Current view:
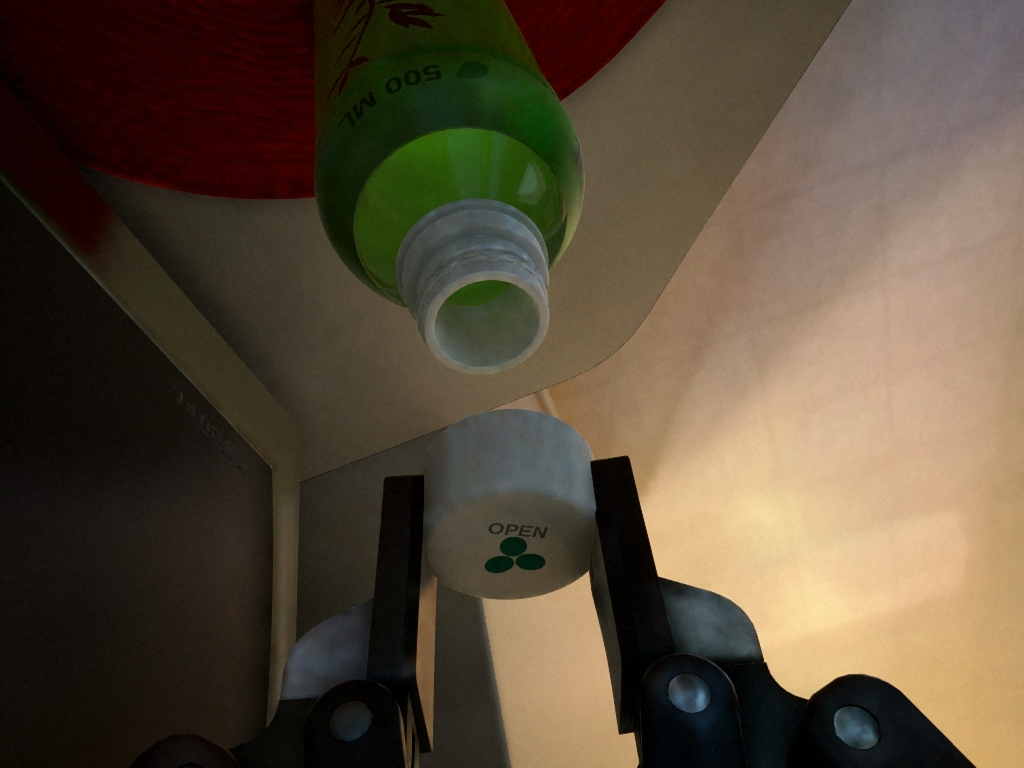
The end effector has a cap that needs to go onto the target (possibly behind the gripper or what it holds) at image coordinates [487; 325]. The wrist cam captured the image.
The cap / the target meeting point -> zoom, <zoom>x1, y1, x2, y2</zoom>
<zoom>310, 150, 760, 600</zoom>
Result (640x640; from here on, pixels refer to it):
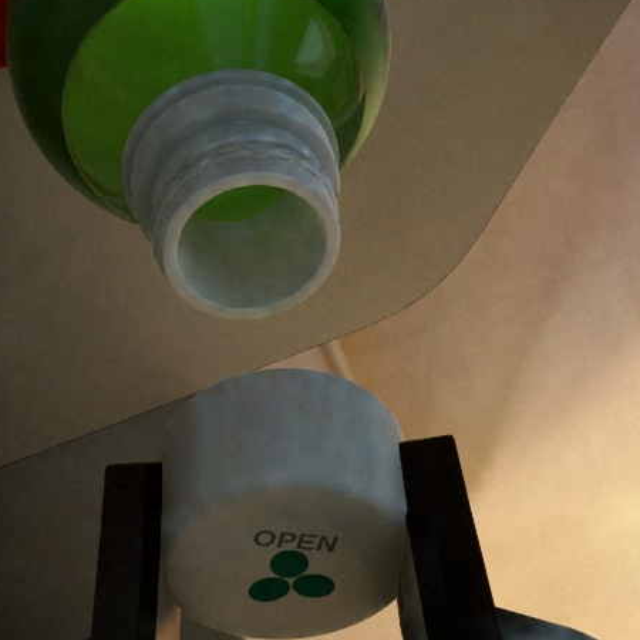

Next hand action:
Tilt the cap's back end 7° to the right, pivoting on its leading end. Move the cap 2.6 mm to the right and 7.4 mm nearer to the camera. Then guide it straight on.

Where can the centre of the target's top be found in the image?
[251, 249]

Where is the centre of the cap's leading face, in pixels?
[280, 452]

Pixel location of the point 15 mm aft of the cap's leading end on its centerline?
[287, 551]

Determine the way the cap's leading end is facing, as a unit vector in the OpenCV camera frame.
[-0.06, -0.67, 0.74]

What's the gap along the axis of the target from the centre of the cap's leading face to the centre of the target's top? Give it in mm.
31.2 mm

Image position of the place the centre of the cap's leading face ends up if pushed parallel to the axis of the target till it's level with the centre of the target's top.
[243, 295]

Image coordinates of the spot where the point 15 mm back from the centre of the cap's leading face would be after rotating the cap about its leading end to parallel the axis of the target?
[302, 547]
